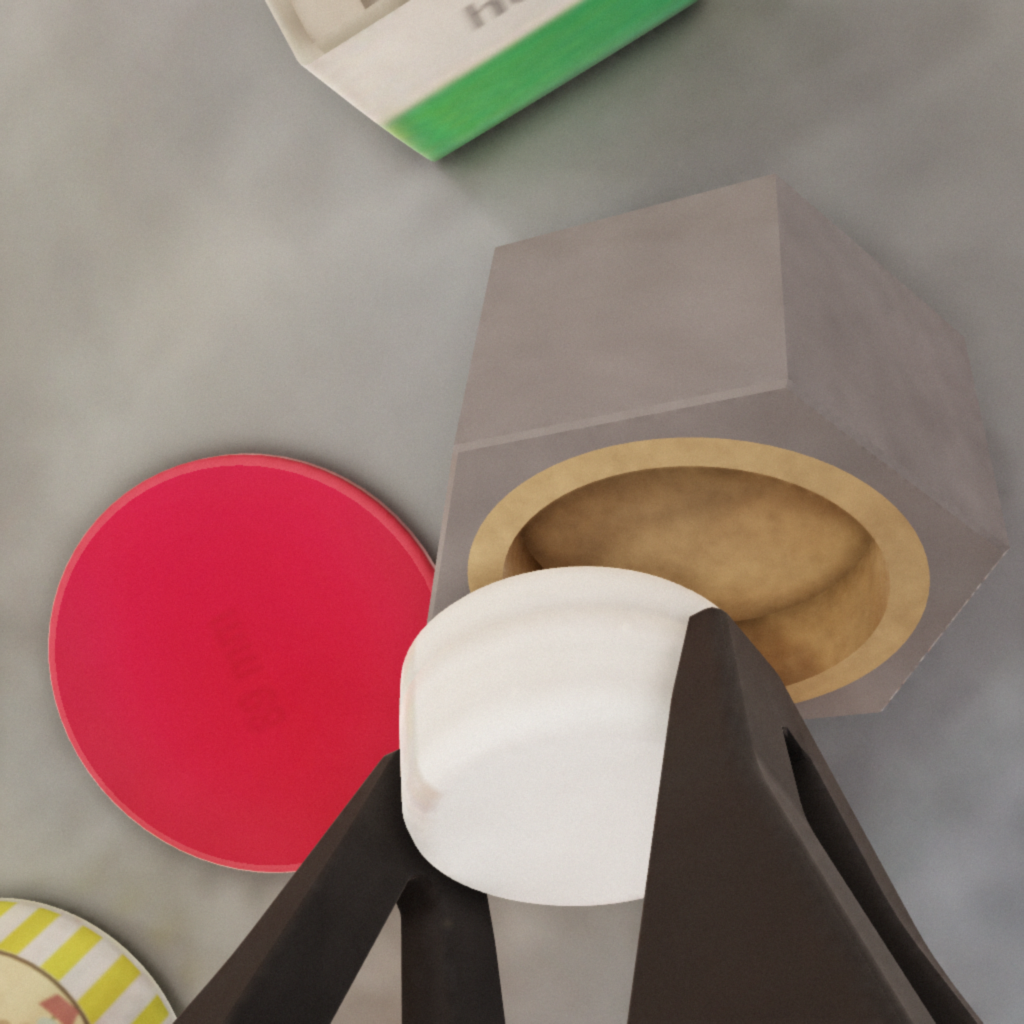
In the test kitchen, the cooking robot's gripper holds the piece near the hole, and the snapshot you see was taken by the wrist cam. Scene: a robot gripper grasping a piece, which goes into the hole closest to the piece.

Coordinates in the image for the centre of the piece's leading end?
(574, 677)

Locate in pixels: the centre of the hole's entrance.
(691, 596)

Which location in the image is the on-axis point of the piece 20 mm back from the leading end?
(585, 825)

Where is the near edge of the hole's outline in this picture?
(706, 465)

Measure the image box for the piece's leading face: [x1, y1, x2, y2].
[401, 559, 748, 773]

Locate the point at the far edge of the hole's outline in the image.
(678, 696)

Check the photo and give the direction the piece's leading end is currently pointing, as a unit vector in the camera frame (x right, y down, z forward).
[-0.02, -0.70, 0.72]

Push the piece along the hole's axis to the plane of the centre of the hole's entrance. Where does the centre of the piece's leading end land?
(580, 619)

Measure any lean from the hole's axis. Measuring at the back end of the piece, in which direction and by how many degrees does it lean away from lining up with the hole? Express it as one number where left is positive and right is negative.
-8°

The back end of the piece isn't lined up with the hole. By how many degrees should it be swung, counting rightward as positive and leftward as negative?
-8°

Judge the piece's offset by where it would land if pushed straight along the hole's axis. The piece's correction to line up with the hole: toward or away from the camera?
Toward

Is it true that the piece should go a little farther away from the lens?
No

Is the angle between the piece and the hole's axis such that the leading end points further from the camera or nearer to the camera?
Further

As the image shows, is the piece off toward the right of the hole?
No

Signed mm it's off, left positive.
13 mm
